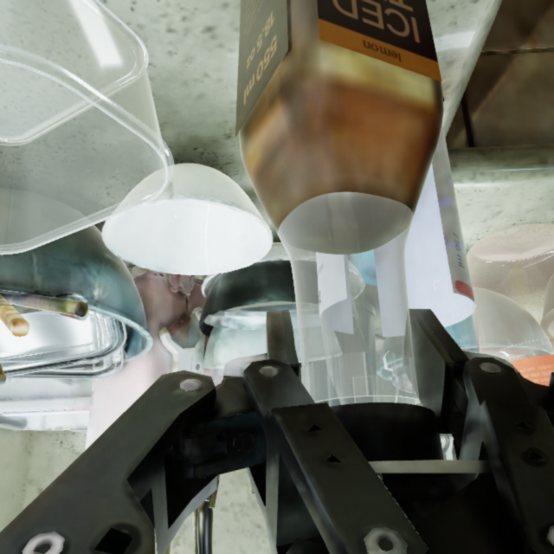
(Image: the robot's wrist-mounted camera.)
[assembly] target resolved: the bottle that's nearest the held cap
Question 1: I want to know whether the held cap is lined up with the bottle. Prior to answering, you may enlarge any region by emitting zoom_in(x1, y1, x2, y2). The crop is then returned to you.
zoom_in(250, 240, 520, 510)
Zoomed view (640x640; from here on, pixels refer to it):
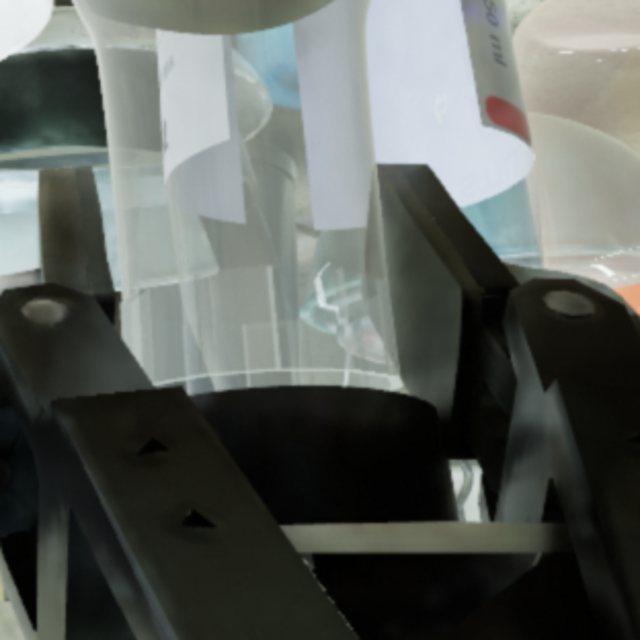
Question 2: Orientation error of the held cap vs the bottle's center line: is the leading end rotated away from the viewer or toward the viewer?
away
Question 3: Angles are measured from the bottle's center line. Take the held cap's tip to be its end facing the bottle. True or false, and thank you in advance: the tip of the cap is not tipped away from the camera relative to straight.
False
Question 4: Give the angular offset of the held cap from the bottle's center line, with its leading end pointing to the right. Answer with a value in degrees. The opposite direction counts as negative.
-0.8
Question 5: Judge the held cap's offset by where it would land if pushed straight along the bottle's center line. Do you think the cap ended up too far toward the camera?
Yes
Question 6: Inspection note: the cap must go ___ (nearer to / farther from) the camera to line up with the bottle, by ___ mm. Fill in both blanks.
Farther from, 10.8 mm
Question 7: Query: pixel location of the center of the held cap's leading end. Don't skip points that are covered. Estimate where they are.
[263, 429]
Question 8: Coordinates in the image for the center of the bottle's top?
[262, 391]
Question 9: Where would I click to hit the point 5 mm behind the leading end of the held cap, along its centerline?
[267, 473]
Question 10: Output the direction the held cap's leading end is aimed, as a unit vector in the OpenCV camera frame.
[-0.03, -0.88, 0.47]
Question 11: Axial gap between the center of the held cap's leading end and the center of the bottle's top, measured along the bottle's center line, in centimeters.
0.59 cm
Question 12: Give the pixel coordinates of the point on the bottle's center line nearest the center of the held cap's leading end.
[266, 439]
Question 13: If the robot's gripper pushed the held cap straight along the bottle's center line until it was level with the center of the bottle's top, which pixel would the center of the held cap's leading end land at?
[259, 378]
